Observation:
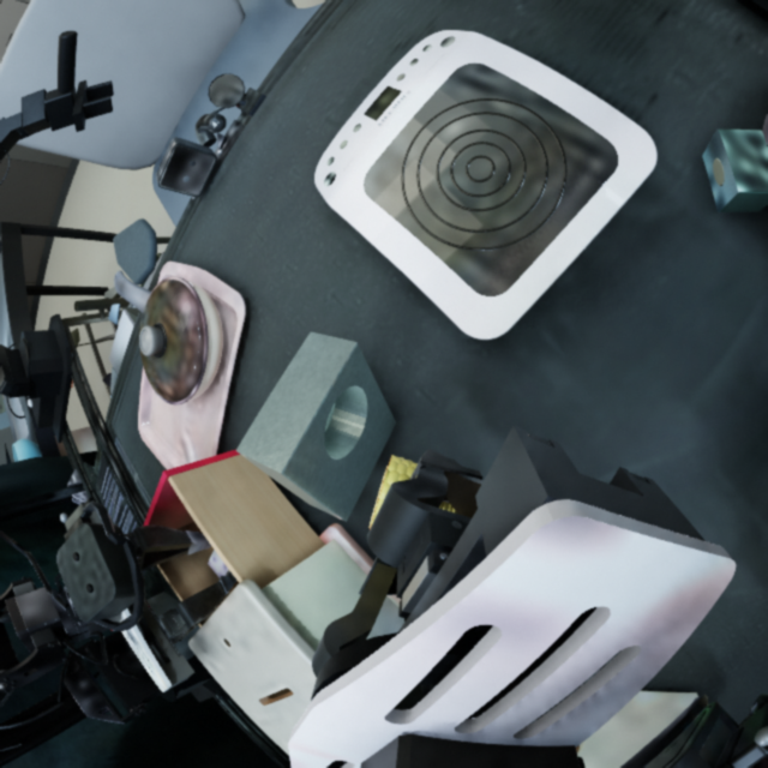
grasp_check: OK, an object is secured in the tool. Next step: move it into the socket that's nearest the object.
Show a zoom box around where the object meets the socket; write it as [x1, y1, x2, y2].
[170, 290, 490, 610]
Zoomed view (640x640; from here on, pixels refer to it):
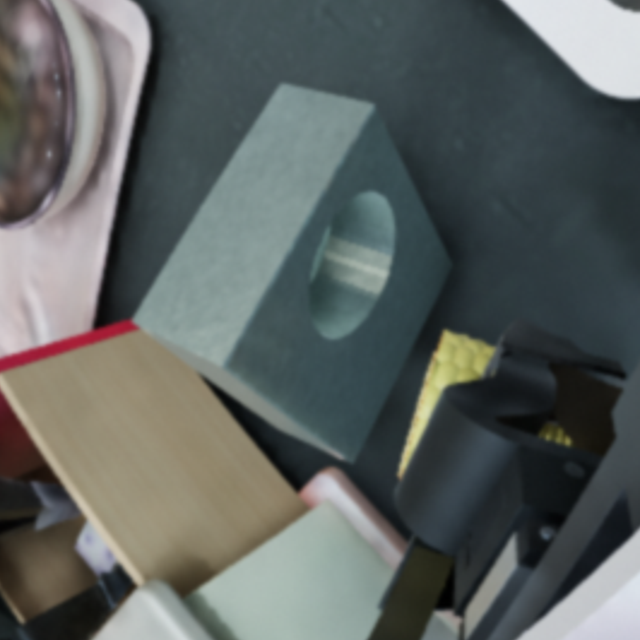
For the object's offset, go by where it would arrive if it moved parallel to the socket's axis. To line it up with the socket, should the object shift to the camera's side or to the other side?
the other side
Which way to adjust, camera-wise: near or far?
Far.
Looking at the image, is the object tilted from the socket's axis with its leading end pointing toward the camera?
yes
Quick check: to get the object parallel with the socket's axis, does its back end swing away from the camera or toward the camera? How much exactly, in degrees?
toward, 20°
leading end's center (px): (416, 414)
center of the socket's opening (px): (354, 266)
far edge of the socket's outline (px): (385, 282)
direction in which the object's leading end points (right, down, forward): [-0.96, -0.26, 0.08]
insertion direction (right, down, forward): [-0.87, -0.24, 0.43]
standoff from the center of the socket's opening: 40.4 mm
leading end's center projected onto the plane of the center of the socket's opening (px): (268, 351)
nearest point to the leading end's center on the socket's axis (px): (492, 312)
